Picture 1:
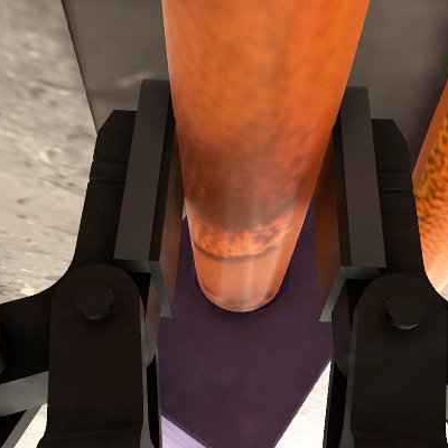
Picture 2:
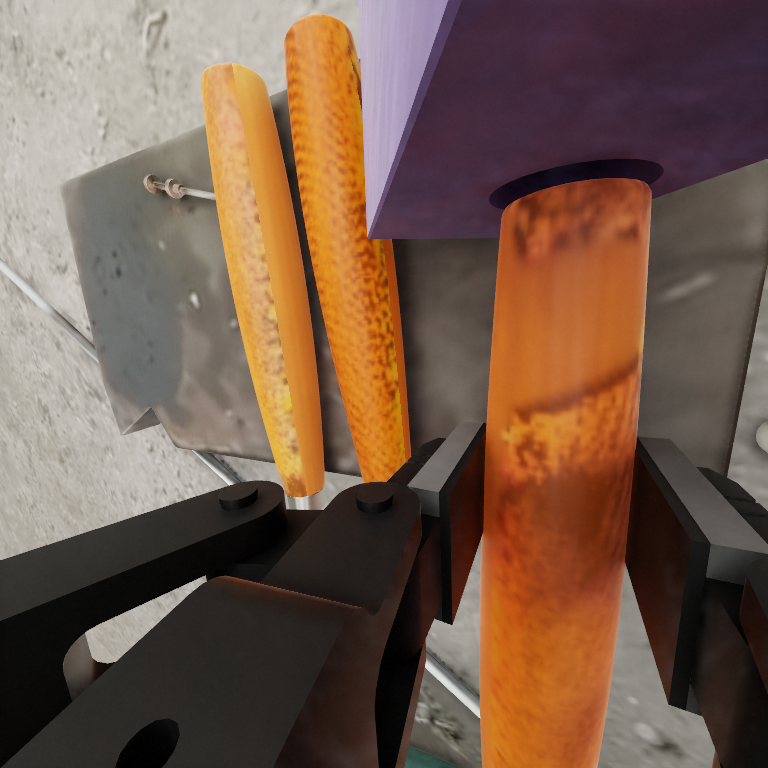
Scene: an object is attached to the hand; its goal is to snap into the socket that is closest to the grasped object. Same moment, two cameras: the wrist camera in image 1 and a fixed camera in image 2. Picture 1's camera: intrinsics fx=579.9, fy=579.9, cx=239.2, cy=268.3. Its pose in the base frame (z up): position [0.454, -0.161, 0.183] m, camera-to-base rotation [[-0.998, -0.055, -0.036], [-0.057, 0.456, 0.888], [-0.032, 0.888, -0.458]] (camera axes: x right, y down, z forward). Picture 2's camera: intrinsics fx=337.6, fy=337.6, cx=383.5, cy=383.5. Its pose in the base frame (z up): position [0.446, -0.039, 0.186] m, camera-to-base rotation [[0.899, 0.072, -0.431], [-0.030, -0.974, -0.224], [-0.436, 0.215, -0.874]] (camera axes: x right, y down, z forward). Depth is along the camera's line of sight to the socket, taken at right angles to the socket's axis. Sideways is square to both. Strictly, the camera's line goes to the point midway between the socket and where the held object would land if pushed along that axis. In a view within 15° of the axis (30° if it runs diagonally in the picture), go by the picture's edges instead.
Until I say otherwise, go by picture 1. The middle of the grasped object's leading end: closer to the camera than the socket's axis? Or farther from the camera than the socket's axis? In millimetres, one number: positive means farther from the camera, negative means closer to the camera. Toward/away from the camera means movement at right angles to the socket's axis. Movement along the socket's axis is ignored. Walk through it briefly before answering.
Picture 1: leading end at x=239, y=275, socket at x=241, y=266
Picture 2: leading end at x=570, y=198, socket at x=567, y=190
Let g be the gap along the axis, d the offset away from picture 1's camera, and s the offset to the right in picture 1
s ≈ -0.2 mm
In picture 1 it looks -2.5 mm out along the axis: 0.46 g + 0.89 d = -2.5
In picture 2 it looks 1.3 mm out along the axis: 0.97 g + 0.25 d - 0.02 s = 1.3
Solving: g = 2.4 mm, d = -4.0 mm
So: -4.0
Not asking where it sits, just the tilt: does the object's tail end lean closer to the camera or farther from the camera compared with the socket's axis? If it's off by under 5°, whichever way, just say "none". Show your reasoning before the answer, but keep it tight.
If it were straight, the object would be seen about 27° from end-on
It's seen about 26° from end-on
Its tail end leans 27 - 26 = 1° closer to the camera, so its leading end points farther from the camera
So: none
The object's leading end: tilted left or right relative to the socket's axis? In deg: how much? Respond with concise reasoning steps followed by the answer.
Leading end at x=239, y=275
50 mm back along its center line: x=250, y=158
If it were straight, that would be at x=254, y=158
The difference has a component of 4.6 px left
At about 5.25 px/mm, that's 4.6 / 5.25 = 0.9 mm
Its tail end leans asin(0.9 / 50) = 1° that way, so its leading end points right
So: right, 1°
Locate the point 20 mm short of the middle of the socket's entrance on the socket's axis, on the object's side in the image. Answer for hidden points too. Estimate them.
x=246, y=228
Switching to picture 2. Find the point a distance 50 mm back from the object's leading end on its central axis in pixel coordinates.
x=552, y=464
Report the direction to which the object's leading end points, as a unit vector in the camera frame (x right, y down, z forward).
[-0.04, -0.98, -0.21]
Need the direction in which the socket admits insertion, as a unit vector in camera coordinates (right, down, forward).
[-0.03, -0.97, -0.22]
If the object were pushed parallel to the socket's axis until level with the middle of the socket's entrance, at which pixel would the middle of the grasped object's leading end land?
x=571, y=183
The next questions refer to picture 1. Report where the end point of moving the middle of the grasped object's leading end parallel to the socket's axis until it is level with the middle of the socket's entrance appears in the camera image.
x=239, y=279
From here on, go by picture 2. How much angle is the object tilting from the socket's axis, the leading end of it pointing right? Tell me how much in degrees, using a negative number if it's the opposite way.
-1
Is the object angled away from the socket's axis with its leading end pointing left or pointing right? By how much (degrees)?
left, 1°
